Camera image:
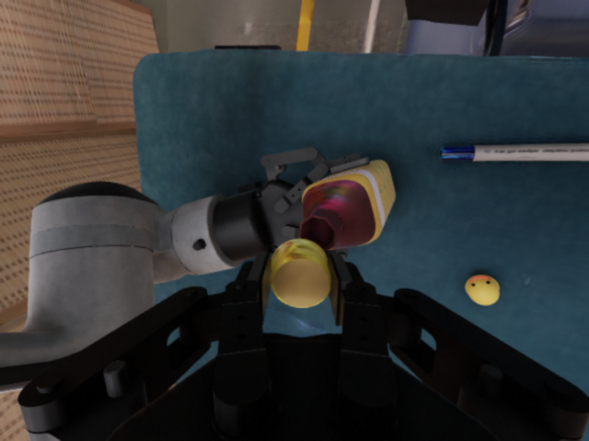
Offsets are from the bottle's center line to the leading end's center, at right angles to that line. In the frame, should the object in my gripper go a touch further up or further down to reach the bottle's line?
up
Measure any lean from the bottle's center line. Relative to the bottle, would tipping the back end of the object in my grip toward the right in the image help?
No
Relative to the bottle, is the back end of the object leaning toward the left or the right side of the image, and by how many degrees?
Toward the right side, 23 degrees
